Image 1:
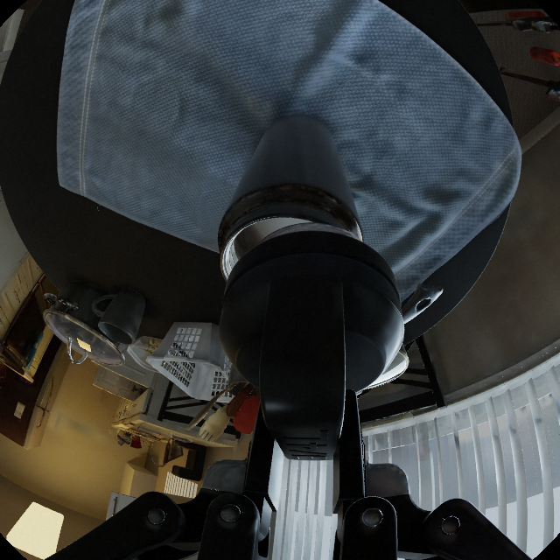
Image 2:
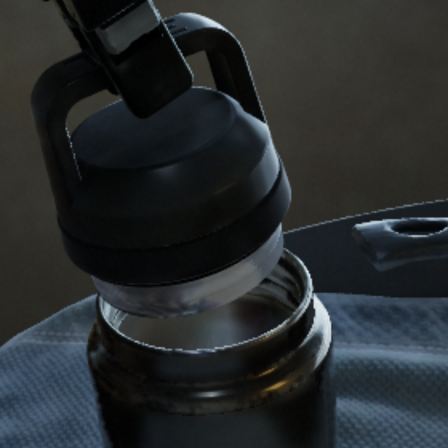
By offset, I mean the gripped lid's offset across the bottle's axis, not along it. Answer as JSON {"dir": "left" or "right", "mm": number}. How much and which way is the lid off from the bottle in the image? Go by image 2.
{"dir": "left", "mm": 3.9}

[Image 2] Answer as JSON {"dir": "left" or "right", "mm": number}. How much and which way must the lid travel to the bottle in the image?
{"dir": "right", "mm": 3.9}

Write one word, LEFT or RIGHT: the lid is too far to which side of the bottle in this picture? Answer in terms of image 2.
LEFT

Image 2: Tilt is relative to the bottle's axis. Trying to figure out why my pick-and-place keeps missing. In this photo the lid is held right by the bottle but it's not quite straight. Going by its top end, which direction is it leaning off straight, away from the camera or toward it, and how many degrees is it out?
Toward the camera, 2°

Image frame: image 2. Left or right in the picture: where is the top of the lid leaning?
Left

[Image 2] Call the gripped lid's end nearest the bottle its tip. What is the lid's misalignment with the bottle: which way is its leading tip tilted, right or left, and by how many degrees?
Right, 7 degrees

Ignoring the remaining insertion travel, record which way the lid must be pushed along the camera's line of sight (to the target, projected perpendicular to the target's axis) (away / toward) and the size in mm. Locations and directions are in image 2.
Toward, 11.7 mm

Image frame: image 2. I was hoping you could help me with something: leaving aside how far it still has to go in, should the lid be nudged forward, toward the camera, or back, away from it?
forward
